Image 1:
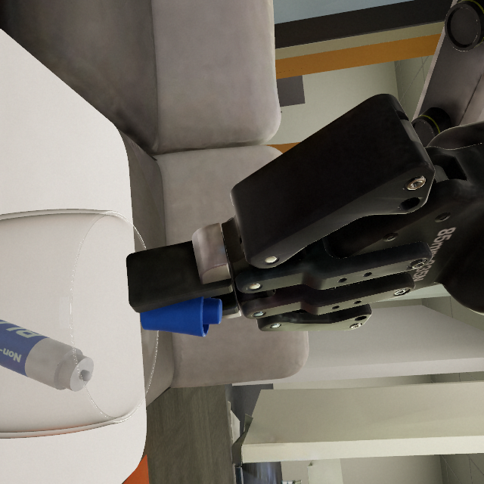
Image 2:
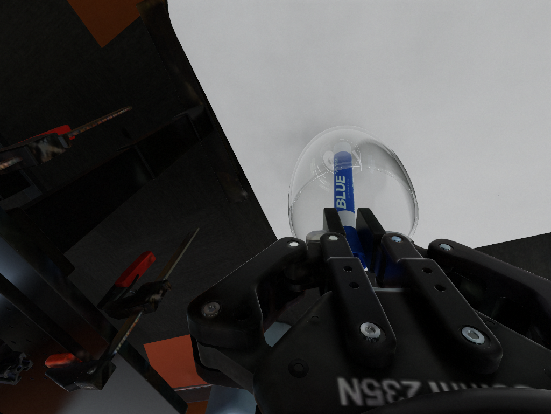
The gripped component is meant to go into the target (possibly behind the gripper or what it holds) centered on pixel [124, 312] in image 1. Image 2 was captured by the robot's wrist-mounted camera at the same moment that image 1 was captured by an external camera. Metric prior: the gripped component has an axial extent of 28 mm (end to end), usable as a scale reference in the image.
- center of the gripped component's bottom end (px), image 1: (146, 309)
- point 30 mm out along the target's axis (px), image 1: (198, 306)
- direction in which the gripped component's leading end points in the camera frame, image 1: [-0.99, -0.02, 0.10]
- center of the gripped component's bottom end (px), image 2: (344, 235)
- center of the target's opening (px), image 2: (351, 223)
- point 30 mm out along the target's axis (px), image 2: (356, 254)
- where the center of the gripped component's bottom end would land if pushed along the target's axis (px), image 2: (343, 224)
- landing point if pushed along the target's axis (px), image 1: (118, 311)
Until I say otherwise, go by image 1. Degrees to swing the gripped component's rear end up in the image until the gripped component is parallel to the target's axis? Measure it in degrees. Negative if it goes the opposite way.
6
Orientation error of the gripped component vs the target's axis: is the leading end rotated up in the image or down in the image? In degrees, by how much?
6° up
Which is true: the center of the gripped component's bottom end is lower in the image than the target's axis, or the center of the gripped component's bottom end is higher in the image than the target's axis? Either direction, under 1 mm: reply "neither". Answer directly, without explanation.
neither
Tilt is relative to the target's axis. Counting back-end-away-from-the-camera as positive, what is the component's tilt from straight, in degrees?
3 degrees
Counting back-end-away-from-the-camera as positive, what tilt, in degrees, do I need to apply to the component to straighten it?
-3 degrees
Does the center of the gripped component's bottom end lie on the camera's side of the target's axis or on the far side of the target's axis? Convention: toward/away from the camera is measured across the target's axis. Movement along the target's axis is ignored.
camera's side
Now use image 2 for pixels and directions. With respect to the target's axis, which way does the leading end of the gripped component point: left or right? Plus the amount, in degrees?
4° left
